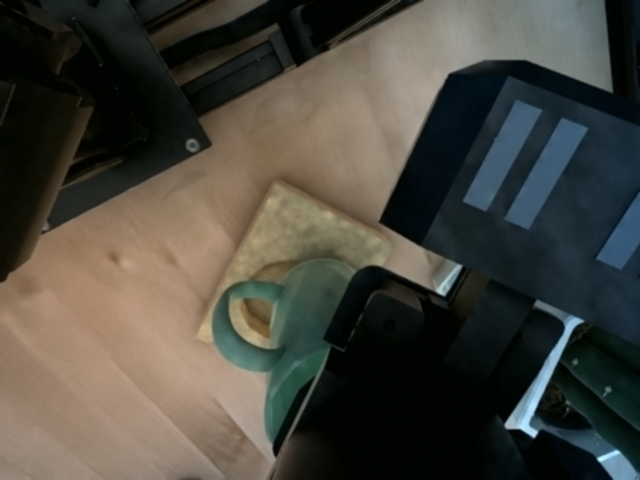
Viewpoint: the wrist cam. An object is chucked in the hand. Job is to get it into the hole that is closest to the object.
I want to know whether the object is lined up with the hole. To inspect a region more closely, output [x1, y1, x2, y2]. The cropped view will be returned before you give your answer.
[160, 120, 440, 400]
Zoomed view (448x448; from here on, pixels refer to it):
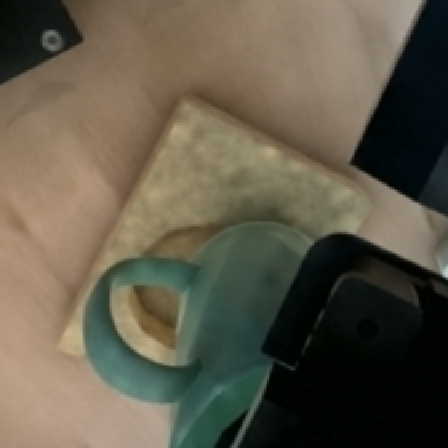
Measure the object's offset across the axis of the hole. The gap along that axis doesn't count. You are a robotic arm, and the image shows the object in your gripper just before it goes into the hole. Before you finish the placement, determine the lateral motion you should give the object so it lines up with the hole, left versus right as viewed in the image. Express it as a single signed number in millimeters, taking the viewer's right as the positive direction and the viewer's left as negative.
-24.5 mm
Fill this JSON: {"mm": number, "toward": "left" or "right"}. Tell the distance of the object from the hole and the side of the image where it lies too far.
{"mm": 24.5, "toward": "right"}
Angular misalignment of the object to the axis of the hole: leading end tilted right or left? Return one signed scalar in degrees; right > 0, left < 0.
-1
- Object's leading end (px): [255, 286]
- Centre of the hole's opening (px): [204, 291]
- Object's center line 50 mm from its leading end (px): [276, 355]
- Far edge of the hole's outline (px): [217, 351]
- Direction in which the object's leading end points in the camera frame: [-0.16, -0.36, 0.92]
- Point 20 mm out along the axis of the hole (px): [206, 314]
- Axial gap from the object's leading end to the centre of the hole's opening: 9.7 mm
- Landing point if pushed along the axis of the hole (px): [252, 276]
